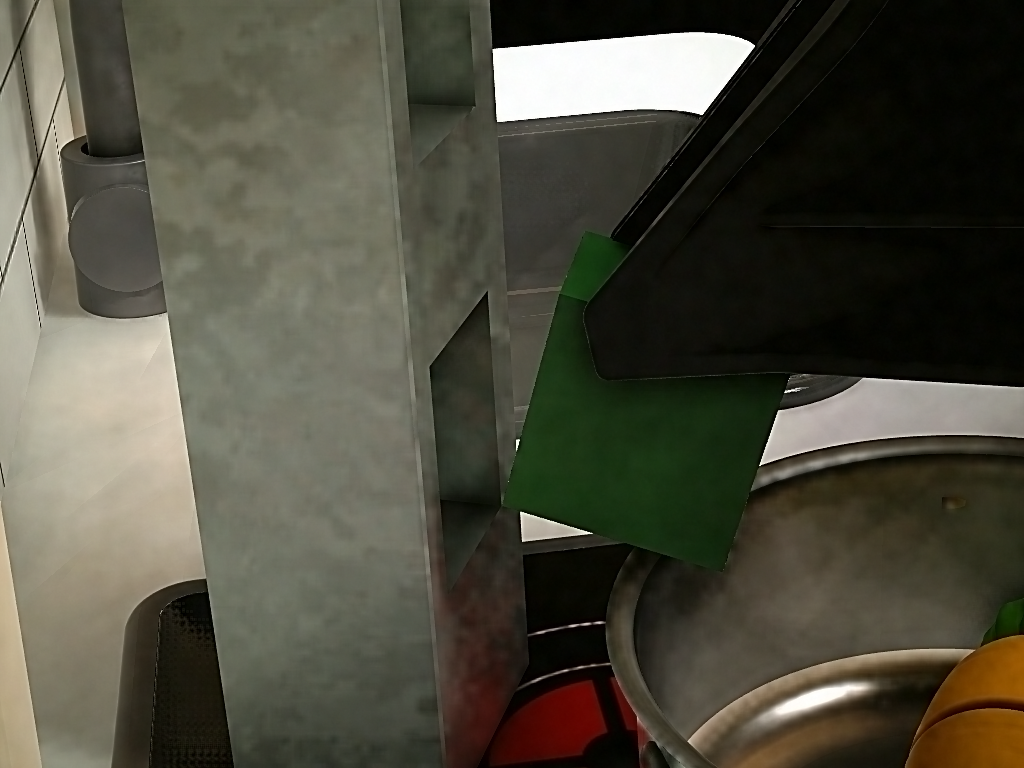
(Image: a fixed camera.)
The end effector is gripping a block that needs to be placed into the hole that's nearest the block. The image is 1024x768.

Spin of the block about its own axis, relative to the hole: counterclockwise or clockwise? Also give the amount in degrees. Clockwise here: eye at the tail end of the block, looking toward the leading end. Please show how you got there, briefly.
Across its leading end, its midline runs from (516, 467) to (572, 260)
Matched to the hole, that would run from (517, 465) to (572, 262)
So it's rolled about 2° clockwise
Answer: 2° clockwise
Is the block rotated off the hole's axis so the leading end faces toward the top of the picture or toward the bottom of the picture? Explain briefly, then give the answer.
Leading end at (543, 366)
30 mm back along its center line: (722, 419)
If it were straight, that would be at (726, 381)
The difference has a component of 37.6 px toward the bottom of the picture
At about 6.27 px/mm, that's 37.6 / 6.27 = 6.0 mm
Its tail end leans asin(6.0 / 30) = 12° that way, so its leading end points toward the top of the picture
Answer: up
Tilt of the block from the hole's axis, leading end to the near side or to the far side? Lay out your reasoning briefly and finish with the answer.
If it were straight, the block would be seen about 75° from end-on
It's seen about 87° from end-on
Its tail end leans 87 - 75 = 12° to the far side, so its leading end points to the near side
Answer: near side
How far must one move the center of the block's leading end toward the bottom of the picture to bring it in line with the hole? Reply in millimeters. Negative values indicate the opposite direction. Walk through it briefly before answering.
Leading end at (543, 366), hole at (467, 441)
Gap along the axis ≈ 17.4 mm
Pushed straight in, it lands at (442, 358)
Its miss has a component of 79.8 px toward the top of the picture
Scale that way ≈ 5.91 px/mm
Offset = 79.8 / 5.91 = 13.5 mm
Answer: 13.5
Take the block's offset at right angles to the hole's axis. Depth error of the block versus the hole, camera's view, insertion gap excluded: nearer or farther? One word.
nearer
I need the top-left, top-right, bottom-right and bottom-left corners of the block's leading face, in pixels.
(585, 230), (530, 431), (501, 506), (559, 293)
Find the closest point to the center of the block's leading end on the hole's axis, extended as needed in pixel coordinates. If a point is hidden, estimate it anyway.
(564, 450)
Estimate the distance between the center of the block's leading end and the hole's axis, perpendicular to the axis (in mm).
22.4
